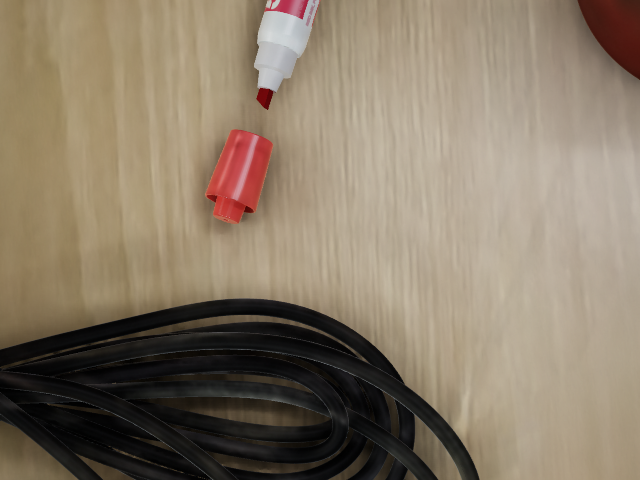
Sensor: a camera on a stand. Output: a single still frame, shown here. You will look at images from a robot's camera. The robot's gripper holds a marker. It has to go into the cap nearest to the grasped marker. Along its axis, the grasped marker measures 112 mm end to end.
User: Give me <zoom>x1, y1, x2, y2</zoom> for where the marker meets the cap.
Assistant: <zoom>190, 40, 330, 180</zoom>
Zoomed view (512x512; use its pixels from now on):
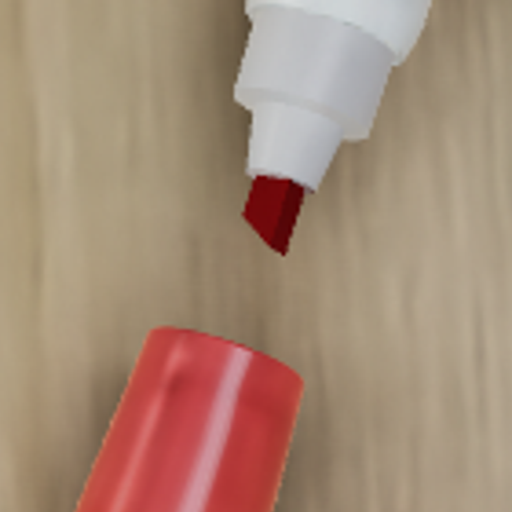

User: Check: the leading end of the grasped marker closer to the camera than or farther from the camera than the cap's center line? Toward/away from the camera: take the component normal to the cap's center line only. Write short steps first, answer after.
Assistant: Leading end at (266, 250), cap at (227, 356)
Gap along the axis ≈ 8.8 mm
Pushed straight in, it lands at (236, 342)
Its miss has a component of 16.3 px closer to the camera
Scale that way ≈ 2.05 px/mm
Offset = 16.3 / 2.05 = 8.0 mm
Answer: closer

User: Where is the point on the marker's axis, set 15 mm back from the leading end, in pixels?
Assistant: (314, 94)

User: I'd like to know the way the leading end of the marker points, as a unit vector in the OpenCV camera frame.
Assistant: [-0.28, 0.95, -0.14]

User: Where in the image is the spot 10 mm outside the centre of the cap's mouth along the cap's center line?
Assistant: (261, 253)

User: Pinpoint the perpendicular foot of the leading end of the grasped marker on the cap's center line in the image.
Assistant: (257, 266)

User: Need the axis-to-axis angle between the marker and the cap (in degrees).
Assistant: 1
